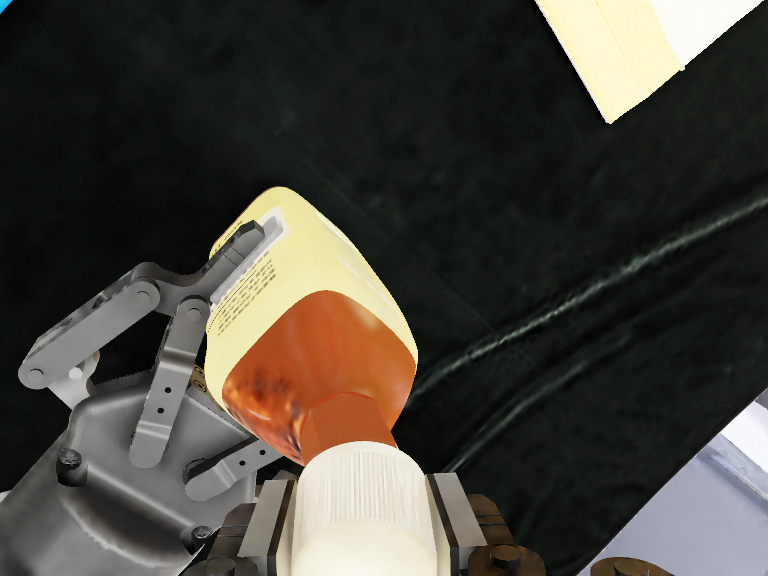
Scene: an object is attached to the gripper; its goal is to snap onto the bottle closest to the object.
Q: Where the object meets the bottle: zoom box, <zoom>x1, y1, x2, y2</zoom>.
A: <zoom>230, 366, 440, 576</zoom>
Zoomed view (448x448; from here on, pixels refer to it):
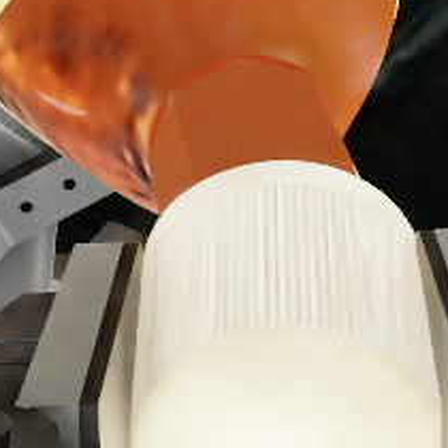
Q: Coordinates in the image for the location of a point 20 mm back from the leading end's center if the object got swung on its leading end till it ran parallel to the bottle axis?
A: (328, 395)
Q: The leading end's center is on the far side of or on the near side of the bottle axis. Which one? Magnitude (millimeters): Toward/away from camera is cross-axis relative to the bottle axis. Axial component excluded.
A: near side, 0.6 mm
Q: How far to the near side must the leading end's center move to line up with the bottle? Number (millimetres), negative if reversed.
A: -0.6
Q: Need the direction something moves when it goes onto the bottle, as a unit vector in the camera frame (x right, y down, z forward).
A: [-0.24, -0.32, 0.92]
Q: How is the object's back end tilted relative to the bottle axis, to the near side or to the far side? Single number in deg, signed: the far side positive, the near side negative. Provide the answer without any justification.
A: 1
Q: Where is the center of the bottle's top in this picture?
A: (277, 240)
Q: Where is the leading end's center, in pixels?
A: (284, 270)
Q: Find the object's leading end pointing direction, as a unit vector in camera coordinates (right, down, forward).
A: [-0.05, -0.39, 0.92]
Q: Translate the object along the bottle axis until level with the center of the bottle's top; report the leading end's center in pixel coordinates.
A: (272, 237)
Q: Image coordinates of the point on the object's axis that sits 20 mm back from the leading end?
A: (288, 410)
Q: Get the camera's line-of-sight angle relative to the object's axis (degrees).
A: 40°
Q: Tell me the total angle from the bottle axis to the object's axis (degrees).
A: 12°
